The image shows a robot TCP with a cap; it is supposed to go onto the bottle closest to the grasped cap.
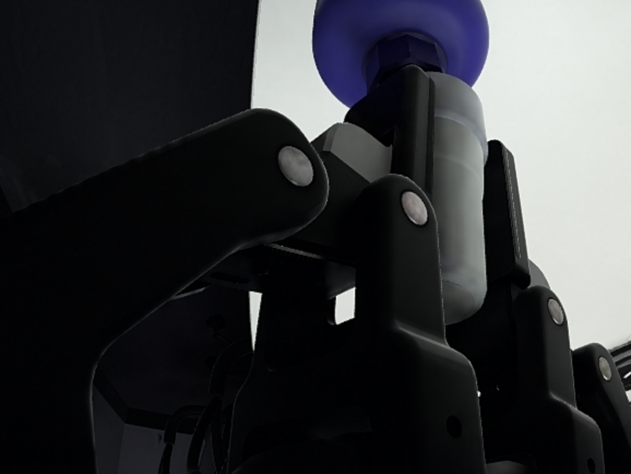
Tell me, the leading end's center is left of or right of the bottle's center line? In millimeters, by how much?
right, 4 mm
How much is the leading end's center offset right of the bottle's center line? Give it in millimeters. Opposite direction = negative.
4
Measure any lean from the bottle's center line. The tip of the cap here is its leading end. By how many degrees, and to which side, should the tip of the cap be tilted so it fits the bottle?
7° to the left
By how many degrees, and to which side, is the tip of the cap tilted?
7° to the right
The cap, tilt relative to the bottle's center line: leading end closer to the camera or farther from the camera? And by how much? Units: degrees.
farther, 1°
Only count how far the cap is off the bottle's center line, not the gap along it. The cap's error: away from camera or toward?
Away from the camera.
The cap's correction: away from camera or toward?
Toward the camera.
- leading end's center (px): (430, 115)
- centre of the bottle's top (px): (409, 92)
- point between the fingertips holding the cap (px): (432, 130)
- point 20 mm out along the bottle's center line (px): (417, 148)
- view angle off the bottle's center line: 35°
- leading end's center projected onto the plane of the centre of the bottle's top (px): (428, 105)
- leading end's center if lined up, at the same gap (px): (410, 102)
